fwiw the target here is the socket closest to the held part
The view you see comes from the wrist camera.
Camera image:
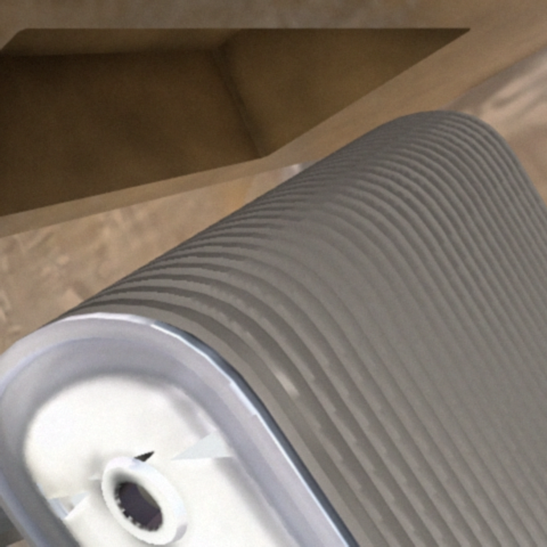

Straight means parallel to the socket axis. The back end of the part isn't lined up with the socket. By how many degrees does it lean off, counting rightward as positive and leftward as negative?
+8°

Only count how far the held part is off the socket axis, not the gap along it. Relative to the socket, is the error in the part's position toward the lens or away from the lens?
Away from the lens

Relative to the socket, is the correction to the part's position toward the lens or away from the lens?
Toward the lens

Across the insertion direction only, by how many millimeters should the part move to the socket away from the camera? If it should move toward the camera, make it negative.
-3 mm

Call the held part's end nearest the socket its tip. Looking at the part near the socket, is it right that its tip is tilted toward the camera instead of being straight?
Yes

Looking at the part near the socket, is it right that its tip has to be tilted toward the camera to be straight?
No

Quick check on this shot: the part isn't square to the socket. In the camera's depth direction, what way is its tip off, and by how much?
Toward the camera, 5°
